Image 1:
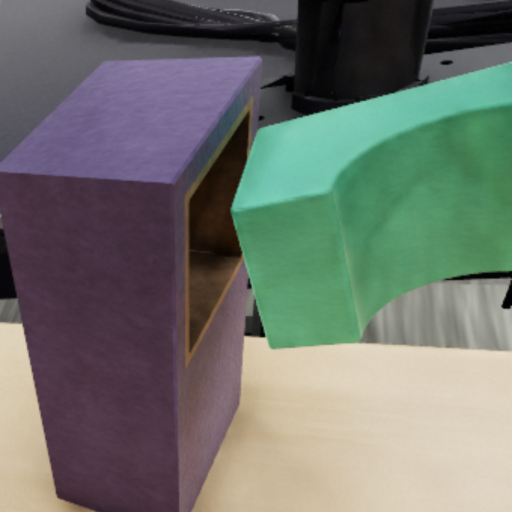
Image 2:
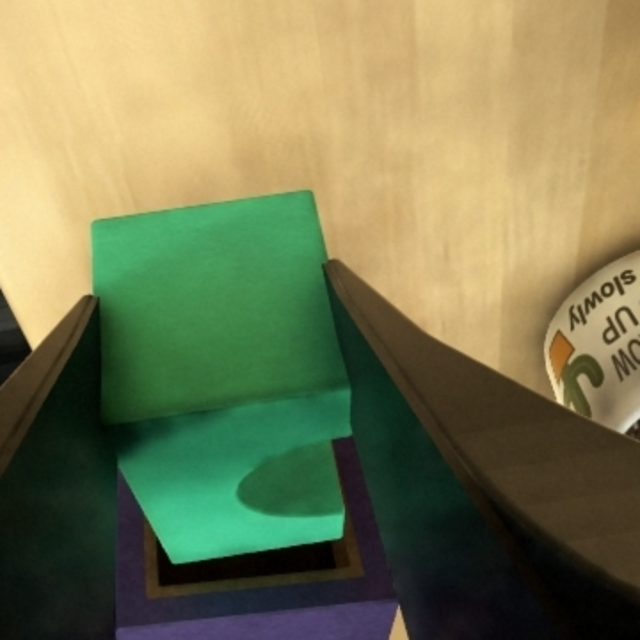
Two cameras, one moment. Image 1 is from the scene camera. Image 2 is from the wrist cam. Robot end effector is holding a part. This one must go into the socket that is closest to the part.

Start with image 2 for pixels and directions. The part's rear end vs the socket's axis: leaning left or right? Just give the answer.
Left
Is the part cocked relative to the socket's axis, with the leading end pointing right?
Yes
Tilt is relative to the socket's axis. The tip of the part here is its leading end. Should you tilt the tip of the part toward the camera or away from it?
toward
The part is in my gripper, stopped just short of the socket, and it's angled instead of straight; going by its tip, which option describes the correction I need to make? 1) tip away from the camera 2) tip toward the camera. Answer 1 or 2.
2
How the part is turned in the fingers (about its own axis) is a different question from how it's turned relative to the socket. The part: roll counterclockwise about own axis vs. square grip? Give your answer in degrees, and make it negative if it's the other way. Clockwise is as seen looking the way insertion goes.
0
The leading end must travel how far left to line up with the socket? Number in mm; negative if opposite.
+0.3
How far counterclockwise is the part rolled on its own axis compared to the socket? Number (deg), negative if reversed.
0
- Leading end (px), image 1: [262, 237]
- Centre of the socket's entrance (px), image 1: [219, 233]
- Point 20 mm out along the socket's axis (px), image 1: [314, 243]
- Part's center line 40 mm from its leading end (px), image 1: [490, 199]
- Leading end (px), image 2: [246, 470]
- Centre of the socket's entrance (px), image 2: [244, 494]
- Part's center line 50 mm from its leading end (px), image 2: [228, 370]
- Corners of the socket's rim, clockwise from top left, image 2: [151, 431], [316, 418], [351, 567], [157, 586]
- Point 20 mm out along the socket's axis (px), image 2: [246, 440]
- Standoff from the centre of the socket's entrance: 9.5 mm
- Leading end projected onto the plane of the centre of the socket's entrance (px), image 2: [245, 495]
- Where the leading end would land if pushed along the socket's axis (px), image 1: [218, 233]
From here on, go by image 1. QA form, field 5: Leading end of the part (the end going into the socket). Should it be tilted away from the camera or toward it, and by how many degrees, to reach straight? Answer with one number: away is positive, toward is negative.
-2°
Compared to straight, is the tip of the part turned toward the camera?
No
